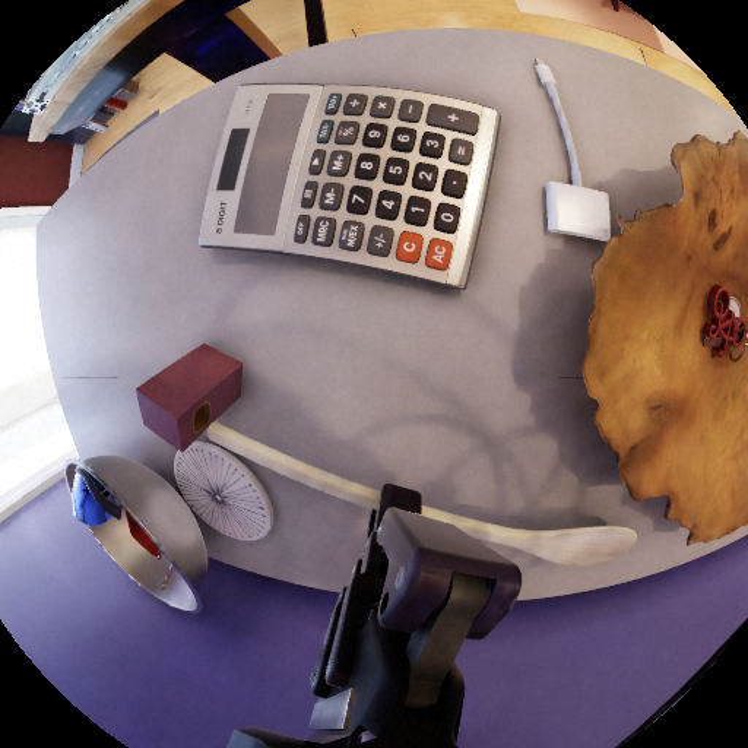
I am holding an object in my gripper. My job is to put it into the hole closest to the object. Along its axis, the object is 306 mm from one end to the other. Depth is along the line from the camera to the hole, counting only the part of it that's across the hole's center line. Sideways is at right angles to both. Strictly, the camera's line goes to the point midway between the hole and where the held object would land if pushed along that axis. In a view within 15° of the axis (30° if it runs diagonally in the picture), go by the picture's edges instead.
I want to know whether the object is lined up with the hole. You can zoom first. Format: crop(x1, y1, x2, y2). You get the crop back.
crop(120, 350, 270, 500)
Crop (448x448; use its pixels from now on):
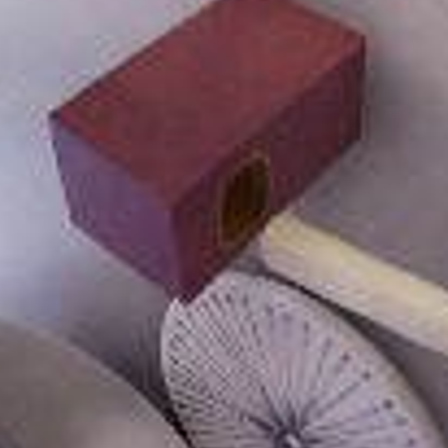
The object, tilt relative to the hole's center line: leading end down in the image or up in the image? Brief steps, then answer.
Leading end at (271, 238)
30 mm back along its center line: (405, 300)
If it were straight, that would be at (398, 312)
The difference has a component of 14.1 px up in the image
At about 5.36 px/mm, that's 14.1 / 5.36 = 2.6 mm
Its back end leans asin(2.6 / 30) = 5° that way, so its leading end points down in the image
=> Down
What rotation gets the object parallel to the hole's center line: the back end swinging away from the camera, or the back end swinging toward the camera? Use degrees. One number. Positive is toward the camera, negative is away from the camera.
1
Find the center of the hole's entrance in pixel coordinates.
(244, 201)
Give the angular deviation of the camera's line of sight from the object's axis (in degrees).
65 degrees
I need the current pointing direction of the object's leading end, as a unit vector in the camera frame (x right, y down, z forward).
[-0.94, -0.33, 0.01]
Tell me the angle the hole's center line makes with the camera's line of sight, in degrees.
62 degrees
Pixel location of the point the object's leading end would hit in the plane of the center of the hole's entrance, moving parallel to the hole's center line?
(245, 222)
